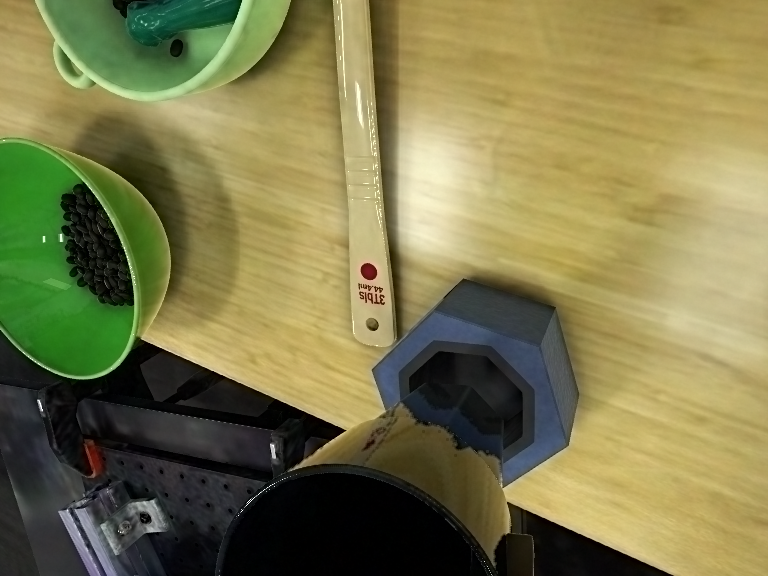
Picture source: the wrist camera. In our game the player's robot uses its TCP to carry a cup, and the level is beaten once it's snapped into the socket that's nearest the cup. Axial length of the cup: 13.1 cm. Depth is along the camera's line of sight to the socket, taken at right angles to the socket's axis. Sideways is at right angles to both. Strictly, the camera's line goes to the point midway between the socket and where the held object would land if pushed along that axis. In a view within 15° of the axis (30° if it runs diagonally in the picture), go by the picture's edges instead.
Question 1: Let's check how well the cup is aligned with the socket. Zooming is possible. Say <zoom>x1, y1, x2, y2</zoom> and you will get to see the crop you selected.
<zoom>230, 206, 600, 576</zoom>
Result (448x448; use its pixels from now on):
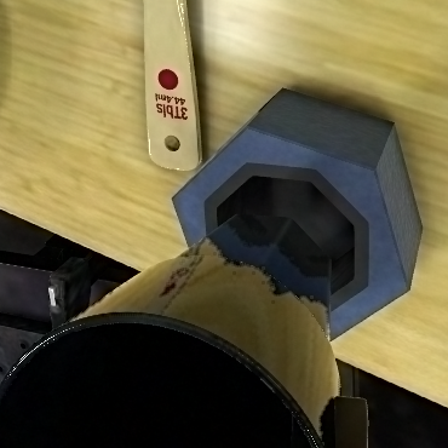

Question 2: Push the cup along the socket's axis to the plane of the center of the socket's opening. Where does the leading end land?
(284, 242)

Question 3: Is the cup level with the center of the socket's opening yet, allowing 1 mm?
No

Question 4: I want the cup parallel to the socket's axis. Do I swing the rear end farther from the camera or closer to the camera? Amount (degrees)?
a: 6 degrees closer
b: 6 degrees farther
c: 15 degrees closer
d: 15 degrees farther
d

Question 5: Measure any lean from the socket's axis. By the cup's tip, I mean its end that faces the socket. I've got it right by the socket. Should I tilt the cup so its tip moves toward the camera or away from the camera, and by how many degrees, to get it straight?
Tip toward the camera, 15°

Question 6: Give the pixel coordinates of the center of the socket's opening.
(283, 242)

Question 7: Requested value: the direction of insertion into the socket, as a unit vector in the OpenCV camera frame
[0.40, -0.31, 0.86]

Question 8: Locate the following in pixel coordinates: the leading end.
(263, 280)

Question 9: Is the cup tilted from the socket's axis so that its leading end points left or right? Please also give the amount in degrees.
0 degrees

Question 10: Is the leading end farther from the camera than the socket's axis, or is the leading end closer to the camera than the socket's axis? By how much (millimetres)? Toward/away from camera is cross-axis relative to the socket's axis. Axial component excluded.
Closer, 0.4 mm

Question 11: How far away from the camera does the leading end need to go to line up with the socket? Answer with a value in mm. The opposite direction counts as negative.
0.4

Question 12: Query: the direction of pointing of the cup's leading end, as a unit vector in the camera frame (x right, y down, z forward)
[0.29, -0.08, 0.95]

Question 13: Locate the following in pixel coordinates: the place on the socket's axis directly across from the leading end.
(262, 280)
